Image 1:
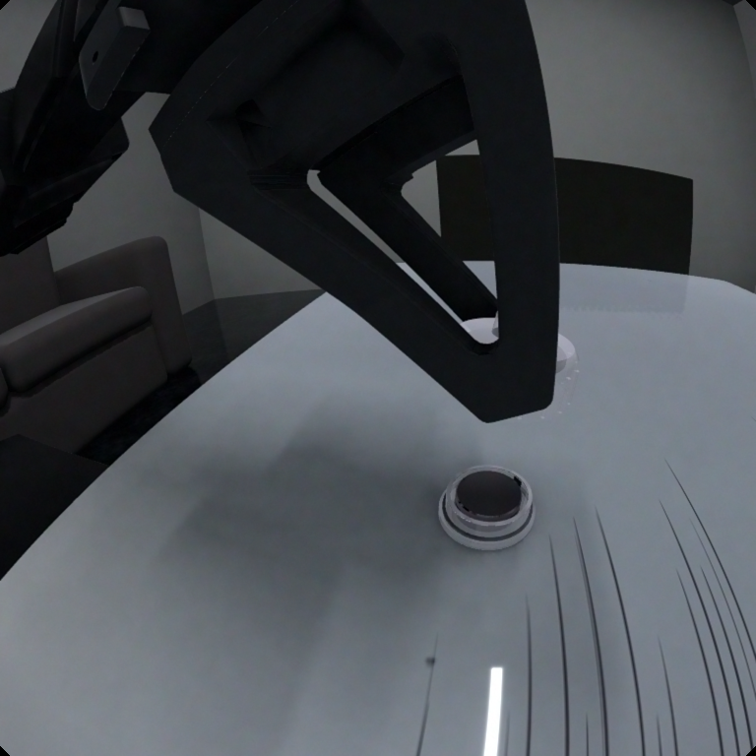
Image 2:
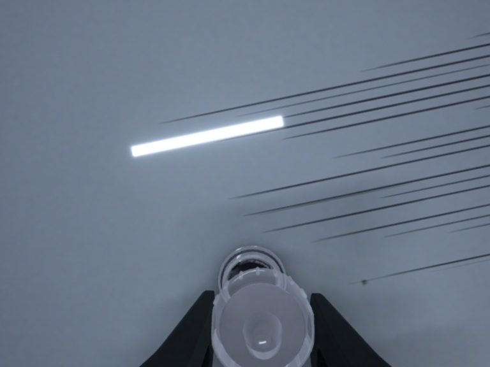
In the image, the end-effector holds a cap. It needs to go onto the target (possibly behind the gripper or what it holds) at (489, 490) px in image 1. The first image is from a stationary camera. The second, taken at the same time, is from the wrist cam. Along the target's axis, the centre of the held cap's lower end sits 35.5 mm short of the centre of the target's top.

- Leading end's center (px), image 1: (506, 387)
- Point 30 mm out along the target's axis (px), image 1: (499, 402)
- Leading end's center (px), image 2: (261, 316)
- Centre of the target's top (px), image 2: (251, 285)
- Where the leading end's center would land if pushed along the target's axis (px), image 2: (256, 281)
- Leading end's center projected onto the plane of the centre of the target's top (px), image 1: (493, 497)

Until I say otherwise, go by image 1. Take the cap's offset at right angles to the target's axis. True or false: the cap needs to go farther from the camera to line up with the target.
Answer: True

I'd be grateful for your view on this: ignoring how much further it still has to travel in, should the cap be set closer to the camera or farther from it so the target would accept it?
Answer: farther

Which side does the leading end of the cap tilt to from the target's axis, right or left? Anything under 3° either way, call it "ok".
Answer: Left
